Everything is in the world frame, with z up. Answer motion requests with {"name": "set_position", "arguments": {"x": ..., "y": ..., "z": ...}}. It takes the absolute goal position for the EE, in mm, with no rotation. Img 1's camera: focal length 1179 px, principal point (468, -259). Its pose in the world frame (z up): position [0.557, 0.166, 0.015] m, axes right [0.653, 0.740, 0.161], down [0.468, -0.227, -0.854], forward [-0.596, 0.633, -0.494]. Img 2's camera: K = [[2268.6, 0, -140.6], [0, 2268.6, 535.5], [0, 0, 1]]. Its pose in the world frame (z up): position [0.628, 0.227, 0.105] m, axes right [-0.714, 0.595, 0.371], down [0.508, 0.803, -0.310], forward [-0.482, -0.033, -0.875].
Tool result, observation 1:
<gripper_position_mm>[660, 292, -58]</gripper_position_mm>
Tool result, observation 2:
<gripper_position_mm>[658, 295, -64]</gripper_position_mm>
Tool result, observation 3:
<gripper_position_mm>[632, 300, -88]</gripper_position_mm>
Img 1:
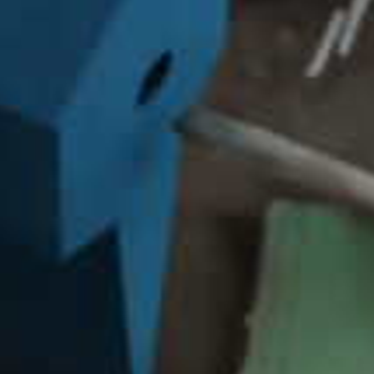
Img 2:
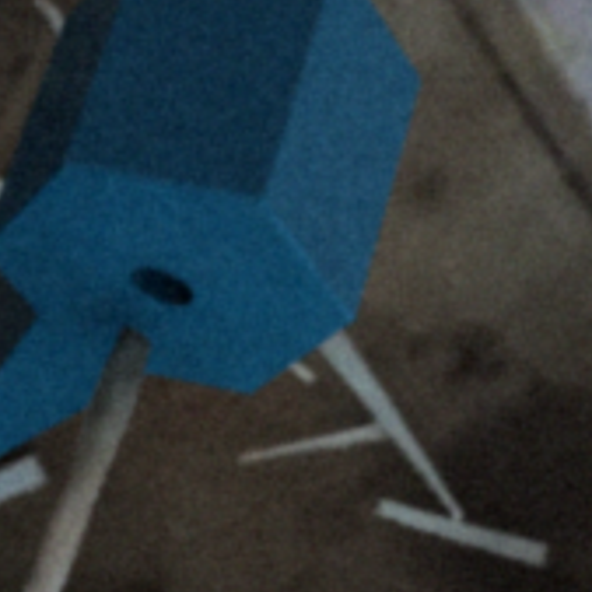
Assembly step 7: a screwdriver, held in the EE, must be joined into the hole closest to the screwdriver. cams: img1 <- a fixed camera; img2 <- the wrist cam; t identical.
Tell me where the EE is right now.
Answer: [632, 300, -88]

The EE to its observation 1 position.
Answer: {"name": "set_position", "arguments": {"x": 660, "y": 292, "z": -58}}

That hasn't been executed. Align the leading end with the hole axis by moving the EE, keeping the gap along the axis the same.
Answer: {"name": "set_position", "arguments": {"x": 633, "y": 299, "z": -82}}
